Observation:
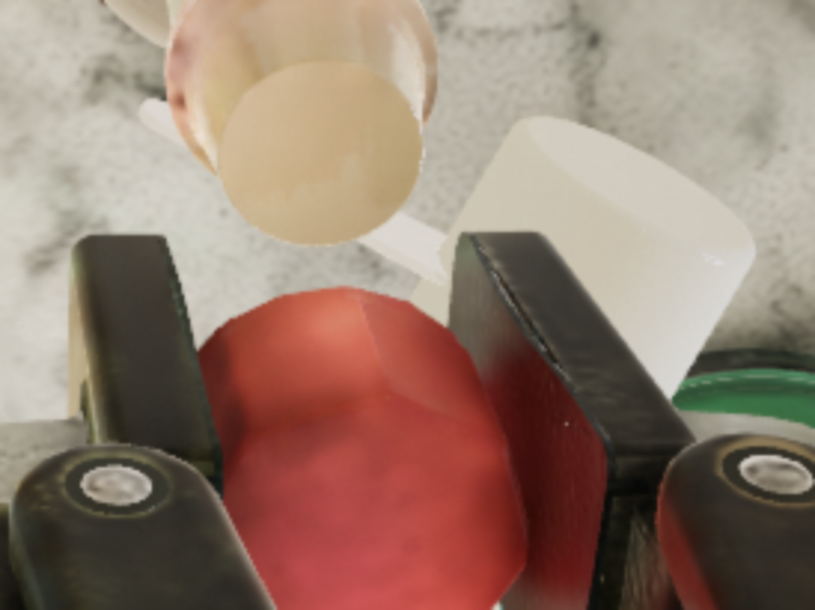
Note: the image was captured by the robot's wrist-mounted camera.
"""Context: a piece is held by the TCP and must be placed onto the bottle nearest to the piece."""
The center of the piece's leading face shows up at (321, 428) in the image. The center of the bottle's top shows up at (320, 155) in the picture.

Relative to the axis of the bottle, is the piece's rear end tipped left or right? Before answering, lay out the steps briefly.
Leading end at (321, 428)
10 mm back along its center line: (345, 509)
If it were straight, that would be at (334, 501)
The difference has a component of 9.3 px right
At about 14.29 px/mm, that's 9.3 / 14.29 = 0.7 mm
Its rear end leans asin(0.7 / 10) = 4° that way, so its leading end points left
Answer: right
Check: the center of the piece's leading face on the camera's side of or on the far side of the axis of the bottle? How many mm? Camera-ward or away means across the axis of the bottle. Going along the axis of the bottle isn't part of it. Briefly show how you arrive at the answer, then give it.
Leading end at (321, 428), bottle at (320, 155)
Gap along the axis ≈ 34.9 mm
Pushed straight on, it lands at (285, 229)
Its miss has a component of 65.7 px away from the camera
Scale that way ≈ 10.25 px/mm
Offset = 65.7 / 10.25 = 6.4 mm
Answer: far side, 6.4 mm
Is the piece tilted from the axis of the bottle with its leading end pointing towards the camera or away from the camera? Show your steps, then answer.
If it were straight, the piece would be seen about 31° from end-on
It's seen about 36° from end-on
Its rear end leans 36 - 31 = 5° away from the camera, so its leading end points towards the camera
Answer: towards
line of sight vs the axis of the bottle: 24°
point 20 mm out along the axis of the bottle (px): (343, 254)
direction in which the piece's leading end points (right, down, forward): [-0.04, -0.45, 0.89]
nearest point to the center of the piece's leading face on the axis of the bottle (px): (363, 343)
